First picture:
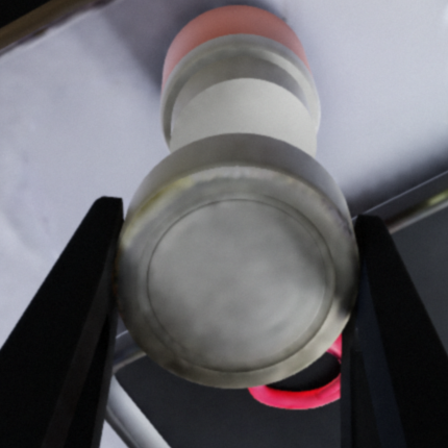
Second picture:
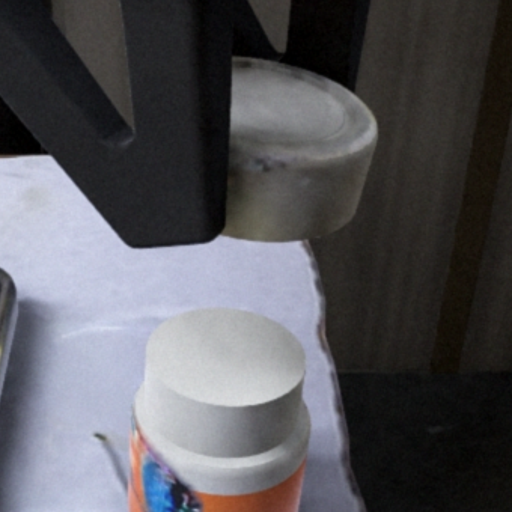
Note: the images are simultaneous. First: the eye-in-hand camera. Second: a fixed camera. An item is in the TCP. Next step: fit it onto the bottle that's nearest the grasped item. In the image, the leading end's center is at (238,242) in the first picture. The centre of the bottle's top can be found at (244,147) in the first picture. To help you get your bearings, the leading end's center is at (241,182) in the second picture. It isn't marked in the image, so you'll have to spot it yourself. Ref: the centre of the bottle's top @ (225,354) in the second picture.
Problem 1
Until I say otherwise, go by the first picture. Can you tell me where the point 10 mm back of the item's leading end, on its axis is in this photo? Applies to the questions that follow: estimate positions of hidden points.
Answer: (236,277)

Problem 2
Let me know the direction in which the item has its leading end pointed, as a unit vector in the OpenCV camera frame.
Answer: [-0.04, -0.35, 0.94]

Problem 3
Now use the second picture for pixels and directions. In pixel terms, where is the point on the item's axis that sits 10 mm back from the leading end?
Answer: (253,117)

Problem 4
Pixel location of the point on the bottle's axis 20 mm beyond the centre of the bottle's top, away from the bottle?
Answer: (231,242)

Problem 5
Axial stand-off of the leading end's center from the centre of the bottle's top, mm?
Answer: 28.8 mm

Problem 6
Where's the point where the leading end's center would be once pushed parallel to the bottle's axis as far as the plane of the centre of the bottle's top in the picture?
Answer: (231,347)

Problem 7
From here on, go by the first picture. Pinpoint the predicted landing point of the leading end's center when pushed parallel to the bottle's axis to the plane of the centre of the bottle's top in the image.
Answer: (232,147)

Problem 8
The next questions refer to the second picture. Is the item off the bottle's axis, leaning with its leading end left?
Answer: yes

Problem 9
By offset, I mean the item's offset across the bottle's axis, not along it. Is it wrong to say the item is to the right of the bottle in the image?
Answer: No

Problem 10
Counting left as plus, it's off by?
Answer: -0.9 mm

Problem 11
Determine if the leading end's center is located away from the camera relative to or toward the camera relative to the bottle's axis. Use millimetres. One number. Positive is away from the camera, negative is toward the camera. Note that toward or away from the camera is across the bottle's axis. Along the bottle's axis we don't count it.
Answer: 1.7

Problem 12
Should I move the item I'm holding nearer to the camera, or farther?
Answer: I should move it nearer.
